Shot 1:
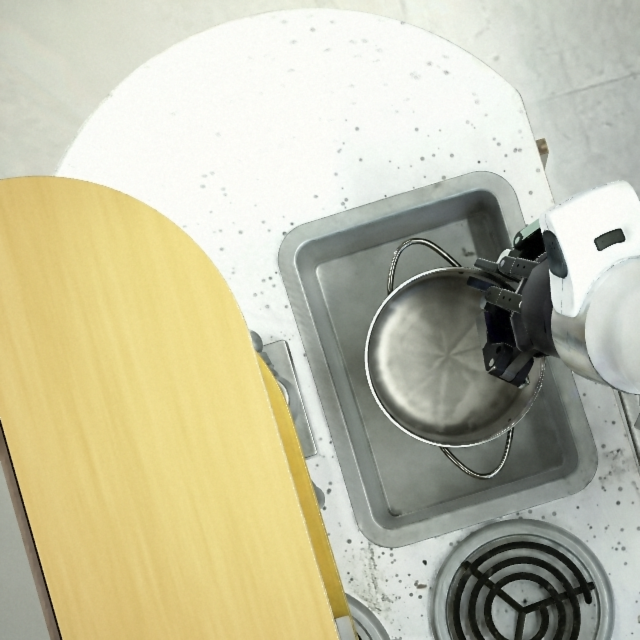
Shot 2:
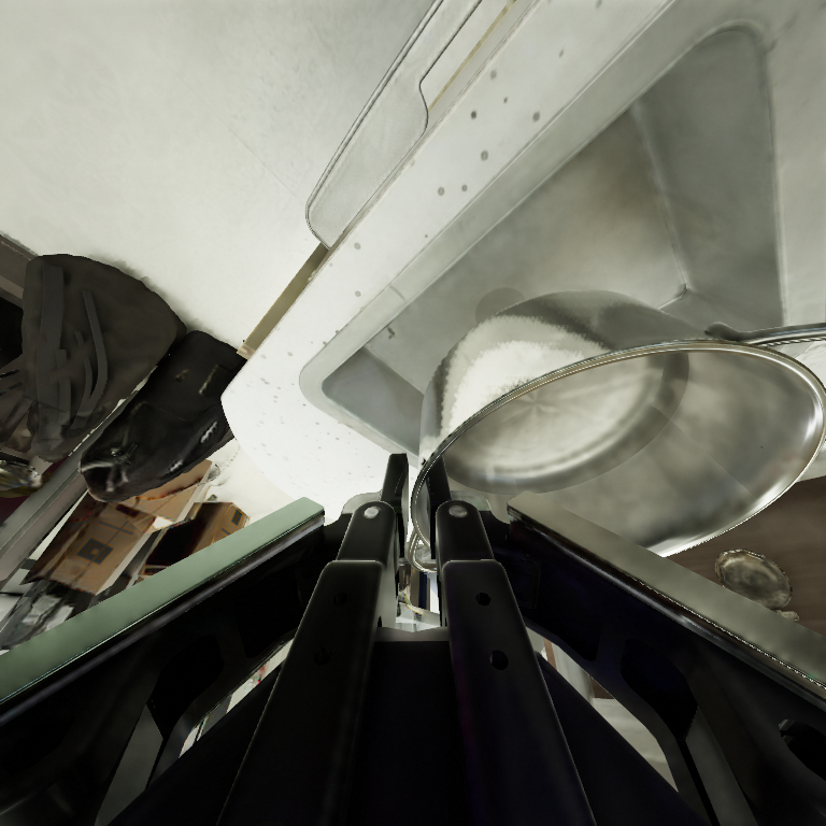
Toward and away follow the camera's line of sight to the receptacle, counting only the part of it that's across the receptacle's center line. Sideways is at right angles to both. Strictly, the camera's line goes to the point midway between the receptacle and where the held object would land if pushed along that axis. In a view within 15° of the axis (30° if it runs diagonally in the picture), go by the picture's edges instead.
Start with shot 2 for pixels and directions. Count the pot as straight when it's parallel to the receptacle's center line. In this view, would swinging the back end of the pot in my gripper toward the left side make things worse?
No

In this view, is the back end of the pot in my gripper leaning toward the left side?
No

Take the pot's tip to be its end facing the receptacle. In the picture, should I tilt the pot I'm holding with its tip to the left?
No

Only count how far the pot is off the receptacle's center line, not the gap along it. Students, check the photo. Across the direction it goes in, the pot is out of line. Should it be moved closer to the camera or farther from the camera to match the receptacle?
Farther

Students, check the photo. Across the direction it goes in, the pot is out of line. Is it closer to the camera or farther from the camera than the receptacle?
Closer

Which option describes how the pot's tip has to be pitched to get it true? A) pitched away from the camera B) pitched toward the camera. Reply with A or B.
B

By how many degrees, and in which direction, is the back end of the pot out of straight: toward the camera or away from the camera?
5°, toward the camera

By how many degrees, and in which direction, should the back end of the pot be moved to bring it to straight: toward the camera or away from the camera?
5°, away from the camera
